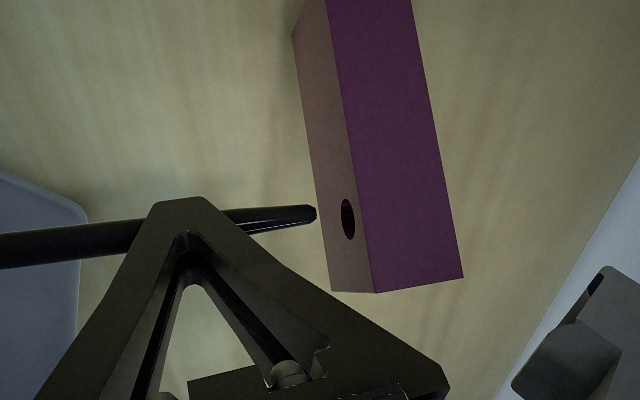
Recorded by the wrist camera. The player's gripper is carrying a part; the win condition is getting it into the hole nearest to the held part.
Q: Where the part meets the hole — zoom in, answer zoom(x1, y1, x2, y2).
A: zoom(230, 150, 380, 300)
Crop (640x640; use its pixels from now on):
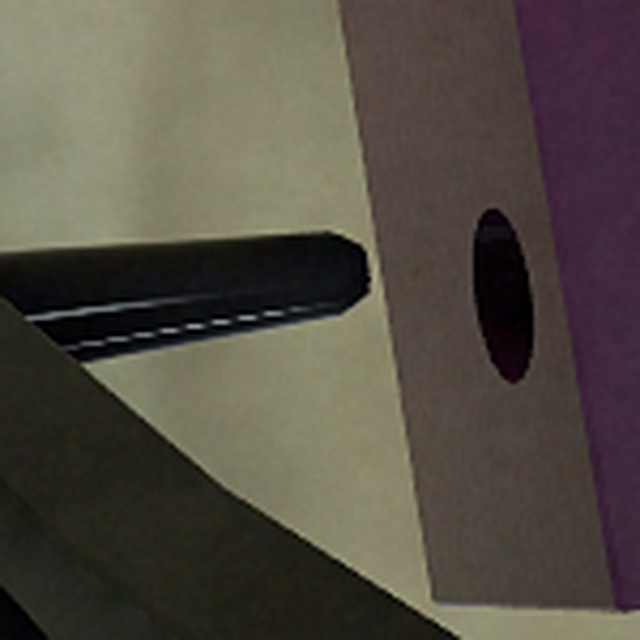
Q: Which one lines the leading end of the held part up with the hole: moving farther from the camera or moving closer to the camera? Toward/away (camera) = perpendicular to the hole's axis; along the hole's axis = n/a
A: Closer
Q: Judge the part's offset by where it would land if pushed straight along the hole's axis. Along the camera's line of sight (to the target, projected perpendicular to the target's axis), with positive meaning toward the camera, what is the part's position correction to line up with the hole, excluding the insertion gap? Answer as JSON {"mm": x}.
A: {"mm": 4.0}
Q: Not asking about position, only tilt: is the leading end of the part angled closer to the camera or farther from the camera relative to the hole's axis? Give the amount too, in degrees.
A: 0°
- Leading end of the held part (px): (363, 270)
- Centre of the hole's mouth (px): (502, 295)
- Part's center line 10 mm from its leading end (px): (218, 287)
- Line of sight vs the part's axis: 75°
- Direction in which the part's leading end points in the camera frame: [0.96, -0.11, 0.27]
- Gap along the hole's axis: 8.2 mm
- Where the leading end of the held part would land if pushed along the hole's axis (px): (477, 255)
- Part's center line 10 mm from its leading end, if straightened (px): (218, 288)
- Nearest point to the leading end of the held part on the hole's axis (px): (384, 311)
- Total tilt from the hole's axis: 0°
